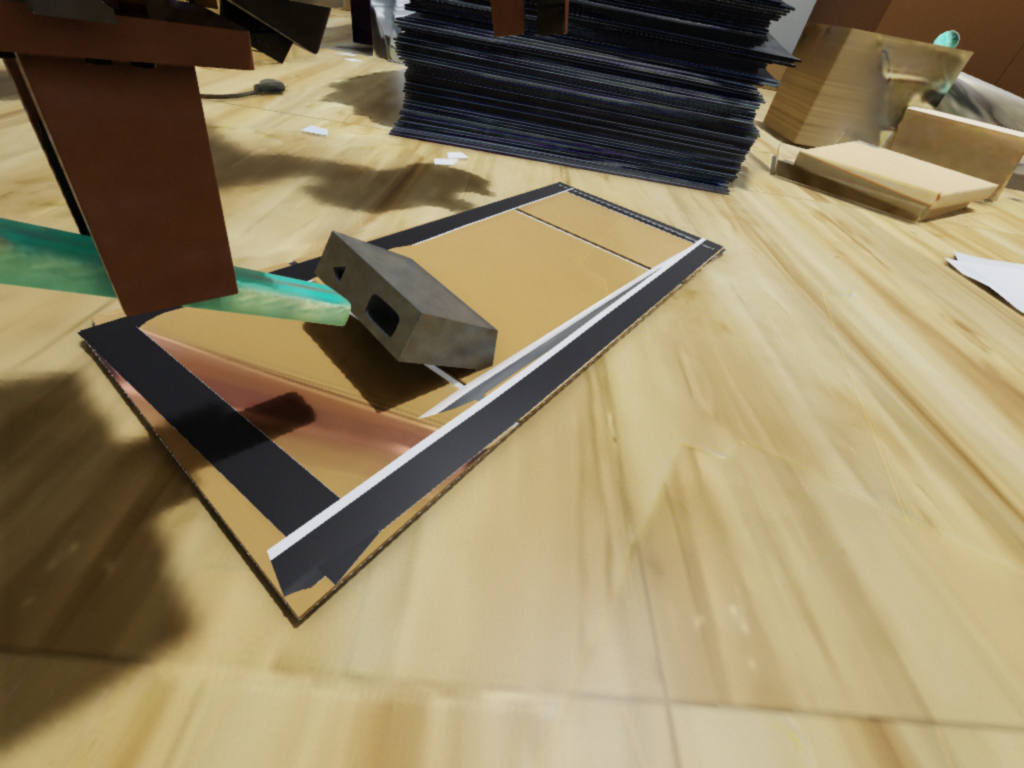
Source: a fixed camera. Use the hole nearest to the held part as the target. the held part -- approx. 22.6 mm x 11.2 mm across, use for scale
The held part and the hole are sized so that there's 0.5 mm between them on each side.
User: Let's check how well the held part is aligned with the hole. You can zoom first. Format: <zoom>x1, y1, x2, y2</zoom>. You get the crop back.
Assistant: <zoom>230, 140, 470, 380</zoom>
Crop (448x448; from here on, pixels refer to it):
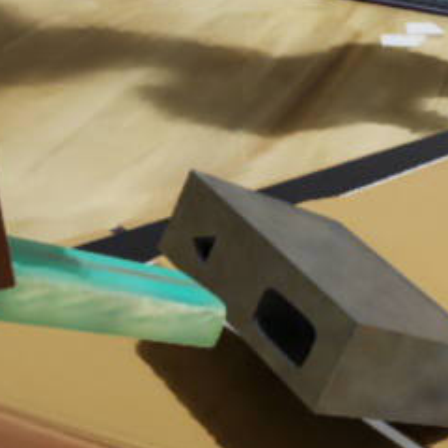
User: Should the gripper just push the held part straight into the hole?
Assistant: No. Roll the held part 6° clockwise, as seen from its tail end. Then slide it straight in.
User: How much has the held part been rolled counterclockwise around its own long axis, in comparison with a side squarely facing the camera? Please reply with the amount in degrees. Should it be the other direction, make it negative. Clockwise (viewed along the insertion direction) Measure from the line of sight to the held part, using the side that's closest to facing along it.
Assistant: -18
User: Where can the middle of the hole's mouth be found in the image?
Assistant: (283, 327)
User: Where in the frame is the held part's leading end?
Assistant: (198, 309)
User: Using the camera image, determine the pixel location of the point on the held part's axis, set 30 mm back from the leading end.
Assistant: (60, 286)
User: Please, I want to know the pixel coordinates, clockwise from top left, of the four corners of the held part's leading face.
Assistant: (179, 267), (234, 307), (218, 353), (165, 311)
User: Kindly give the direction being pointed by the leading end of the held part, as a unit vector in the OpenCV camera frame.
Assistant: [0.54, 0.00, 0.84]
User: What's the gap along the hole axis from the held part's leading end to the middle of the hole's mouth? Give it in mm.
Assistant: 23.4 mm
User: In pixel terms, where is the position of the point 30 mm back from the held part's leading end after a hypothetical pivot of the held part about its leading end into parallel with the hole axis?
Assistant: (58, 280)
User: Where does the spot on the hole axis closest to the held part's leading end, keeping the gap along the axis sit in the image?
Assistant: (197, 310)
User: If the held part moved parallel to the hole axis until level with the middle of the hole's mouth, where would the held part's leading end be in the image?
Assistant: (284, 326)
